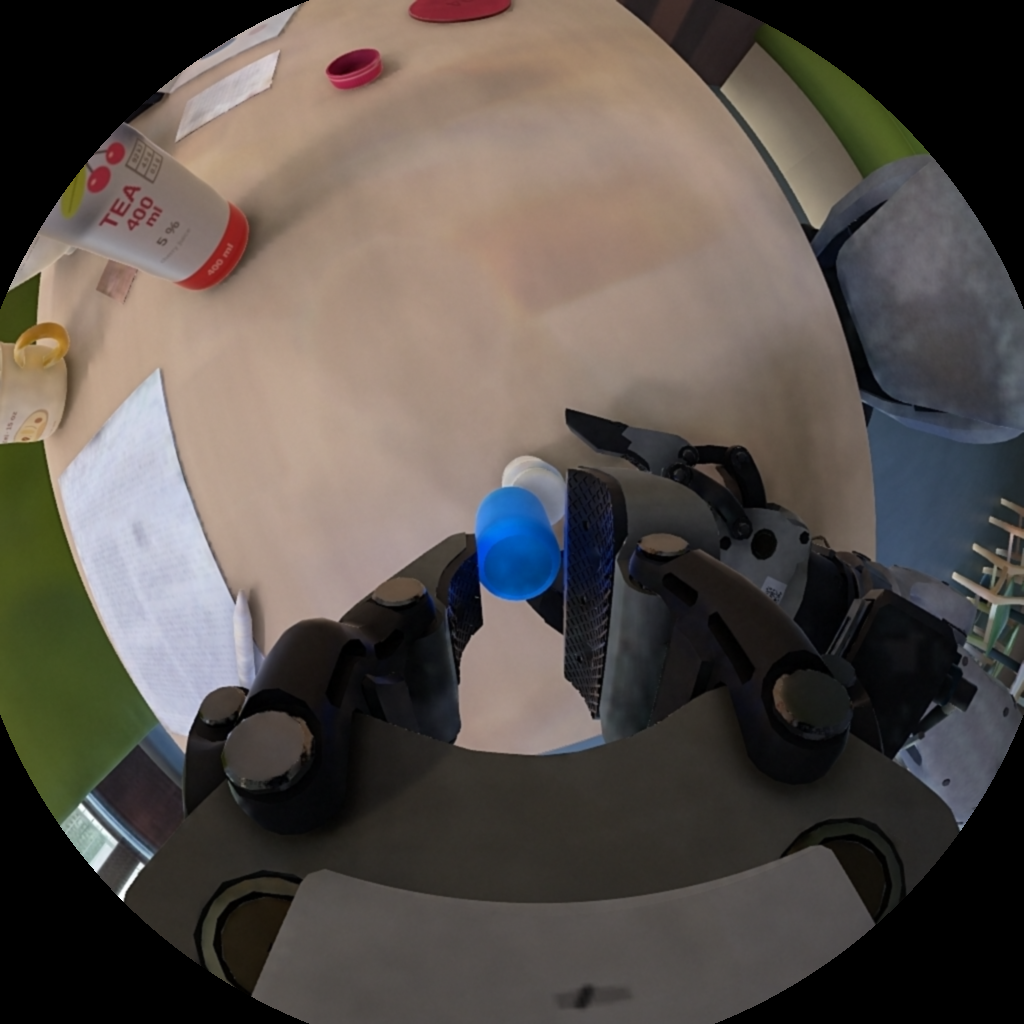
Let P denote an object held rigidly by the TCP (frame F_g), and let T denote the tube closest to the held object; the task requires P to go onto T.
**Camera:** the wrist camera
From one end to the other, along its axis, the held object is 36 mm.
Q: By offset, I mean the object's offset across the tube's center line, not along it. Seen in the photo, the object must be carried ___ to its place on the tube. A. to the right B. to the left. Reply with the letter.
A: A
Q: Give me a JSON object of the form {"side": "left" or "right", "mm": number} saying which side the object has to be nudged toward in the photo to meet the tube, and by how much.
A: {"side": "right", "mm": 10.6}
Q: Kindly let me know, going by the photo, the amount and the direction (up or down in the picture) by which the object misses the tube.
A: Down, 6.3 mm
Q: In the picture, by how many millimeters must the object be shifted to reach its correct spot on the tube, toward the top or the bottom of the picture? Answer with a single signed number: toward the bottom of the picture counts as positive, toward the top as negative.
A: -6.3 mm
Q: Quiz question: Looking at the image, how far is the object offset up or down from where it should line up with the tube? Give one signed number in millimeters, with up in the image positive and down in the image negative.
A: -6.3 mm
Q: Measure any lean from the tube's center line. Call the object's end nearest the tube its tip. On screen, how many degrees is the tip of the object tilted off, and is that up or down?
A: 7°, up
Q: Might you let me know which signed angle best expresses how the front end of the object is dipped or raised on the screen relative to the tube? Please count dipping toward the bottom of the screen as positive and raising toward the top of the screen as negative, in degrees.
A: -7°
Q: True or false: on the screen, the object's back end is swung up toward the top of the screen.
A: False
